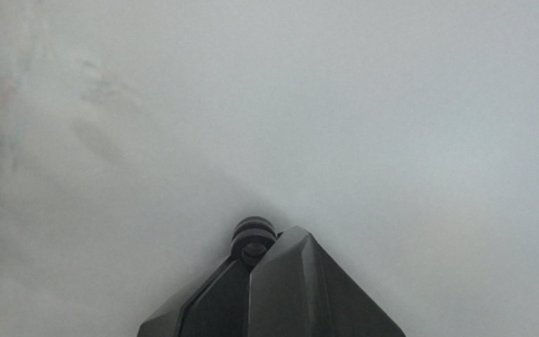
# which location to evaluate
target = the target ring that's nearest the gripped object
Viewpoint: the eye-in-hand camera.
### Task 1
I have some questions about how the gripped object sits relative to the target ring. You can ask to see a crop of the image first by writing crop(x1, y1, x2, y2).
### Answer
crop(230, 210, 330, 310)
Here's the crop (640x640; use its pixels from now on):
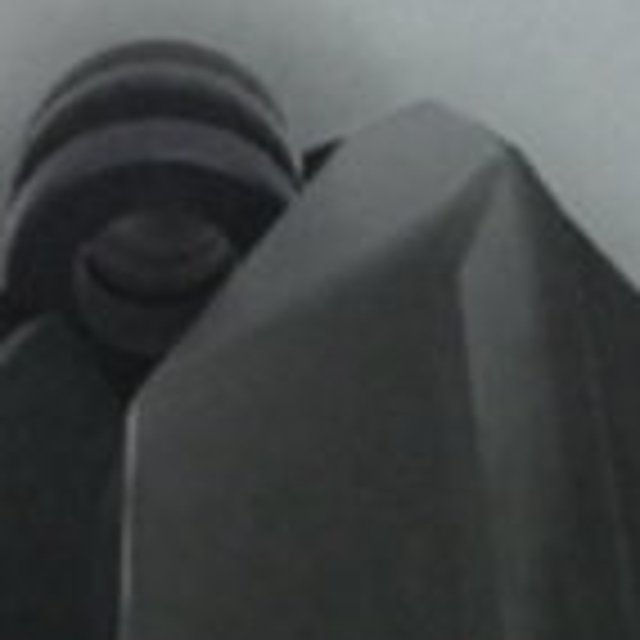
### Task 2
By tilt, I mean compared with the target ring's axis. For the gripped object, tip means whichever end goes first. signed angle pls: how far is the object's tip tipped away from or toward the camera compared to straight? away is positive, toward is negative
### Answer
-13°
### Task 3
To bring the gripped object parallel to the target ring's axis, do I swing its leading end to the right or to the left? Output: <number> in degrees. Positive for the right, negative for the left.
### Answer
3
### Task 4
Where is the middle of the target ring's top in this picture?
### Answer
[157, 220]
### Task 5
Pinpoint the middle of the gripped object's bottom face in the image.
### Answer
[157, 240]
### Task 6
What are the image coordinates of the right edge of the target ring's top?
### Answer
[306, 231]
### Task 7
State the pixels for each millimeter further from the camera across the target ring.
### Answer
29.5
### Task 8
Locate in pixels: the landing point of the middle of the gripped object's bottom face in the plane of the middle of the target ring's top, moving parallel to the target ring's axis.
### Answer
[159, 220]
